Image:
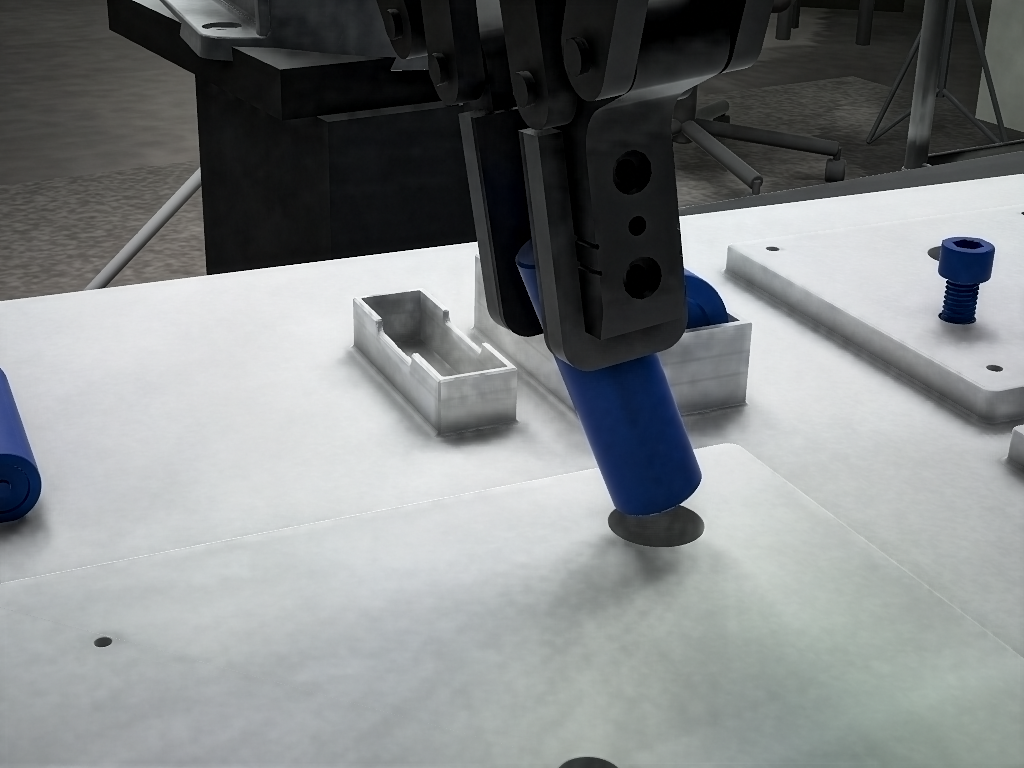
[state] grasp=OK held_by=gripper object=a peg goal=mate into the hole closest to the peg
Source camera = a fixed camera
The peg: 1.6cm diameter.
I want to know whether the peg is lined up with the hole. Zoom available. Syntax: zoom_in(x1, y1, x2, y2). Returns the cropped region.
zoom_in(440, 290, 780, 630)
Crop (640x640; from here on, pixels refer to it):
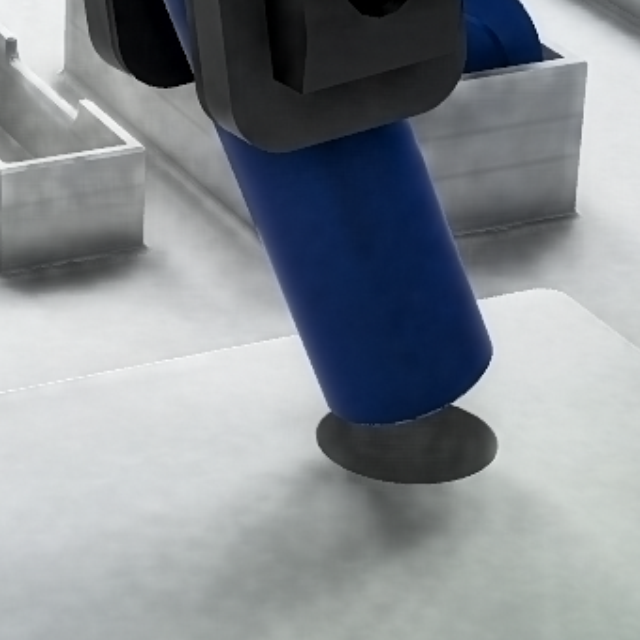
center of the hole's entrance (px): (406, 438)
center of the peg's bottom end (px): (410, 375)
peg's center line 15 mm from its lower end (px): (357, 240)
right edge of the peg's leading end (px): (494, 355)
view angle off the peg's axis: 59°
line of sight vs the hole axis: 62°
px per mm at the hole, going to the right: 10.8
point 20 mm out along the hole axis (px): (420, 244)
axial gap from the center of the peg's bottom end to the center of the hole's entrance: 8.1 mm
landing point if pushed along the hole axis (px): (404, 453)
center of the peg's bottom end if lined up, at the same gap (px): (412, 360)
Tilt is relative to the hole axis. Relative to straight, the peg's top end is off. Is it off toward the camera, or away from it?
toward
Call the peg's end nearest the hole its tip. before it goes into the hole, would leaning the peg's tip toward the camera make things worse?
no
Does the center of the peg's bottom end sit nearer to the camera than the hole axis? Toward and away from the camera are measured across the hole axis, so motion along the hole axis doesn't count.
yes
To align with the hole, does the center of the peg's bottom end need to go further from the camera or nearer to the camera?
further
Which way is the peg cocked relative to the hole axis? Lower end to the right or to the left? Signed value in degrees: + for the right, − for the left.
21
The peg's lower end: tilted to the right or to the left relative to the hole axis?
right
